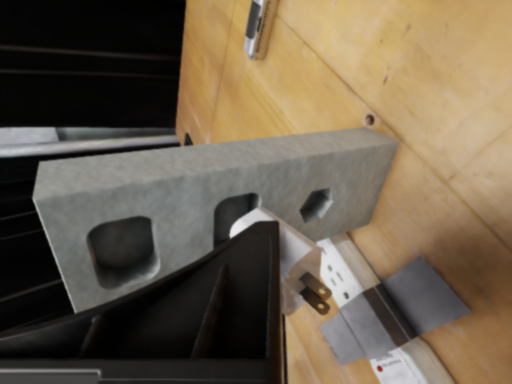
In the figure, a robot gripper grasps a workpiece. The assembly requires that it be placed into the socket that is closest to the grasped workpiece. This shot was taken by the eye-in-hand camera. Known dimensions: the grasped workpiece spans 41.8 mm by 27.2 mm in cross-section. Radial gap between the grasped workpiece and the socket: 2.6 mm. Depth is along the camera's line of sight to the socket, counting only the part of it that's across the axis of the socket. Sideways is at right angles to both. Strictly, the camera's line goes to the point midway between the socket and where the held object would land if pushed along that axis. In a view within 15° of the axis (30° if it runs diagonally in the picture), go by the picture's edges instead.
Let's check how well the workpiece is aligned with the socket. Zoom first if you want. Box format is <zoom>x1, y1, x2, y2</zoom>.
<zoom>170, 130, 380, 340</zoom>
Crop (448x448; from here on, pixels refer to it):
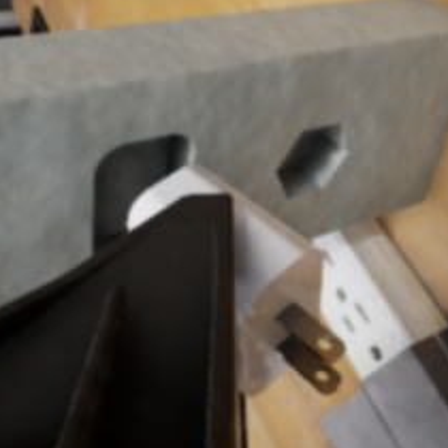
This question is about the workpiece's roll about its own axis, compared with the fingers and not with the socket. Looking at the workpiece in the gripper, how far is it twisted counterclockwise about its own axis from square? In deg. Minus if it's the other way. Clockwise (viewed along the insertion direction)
-1
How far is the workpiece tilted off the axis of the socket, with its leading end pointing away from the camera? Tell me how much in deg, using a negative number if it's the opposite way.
-5
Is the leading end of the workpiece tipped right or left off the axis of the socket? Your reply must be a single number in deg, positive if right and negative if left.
-10
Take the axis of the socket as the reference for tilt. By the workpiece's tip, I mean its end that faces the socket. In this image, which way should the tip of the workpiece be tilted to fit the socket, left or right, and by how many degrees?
Right, 10 degrees
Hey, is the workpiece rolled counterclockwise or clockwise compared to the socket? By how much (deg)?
13° counterclockwise
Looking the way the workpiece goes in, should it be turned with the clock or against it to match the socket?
With it
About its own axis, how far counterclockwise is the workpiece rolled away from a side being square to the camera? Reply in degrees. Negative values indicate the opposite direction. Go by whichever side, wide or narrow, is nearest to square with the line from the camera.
-26
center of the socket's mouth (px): (143, 205)
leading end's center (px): (173, 232)
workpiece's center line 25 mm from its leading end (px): (235, 285)
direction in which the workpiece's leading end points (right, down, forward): [-0.64, -0.43, 0.64]
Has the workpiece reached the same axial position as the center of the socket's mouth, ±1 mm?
no
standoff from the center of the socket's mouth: 16.1 mm
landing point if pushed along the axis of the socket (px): (148, 199)
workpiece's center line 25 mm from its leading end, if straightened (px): (219, 294)
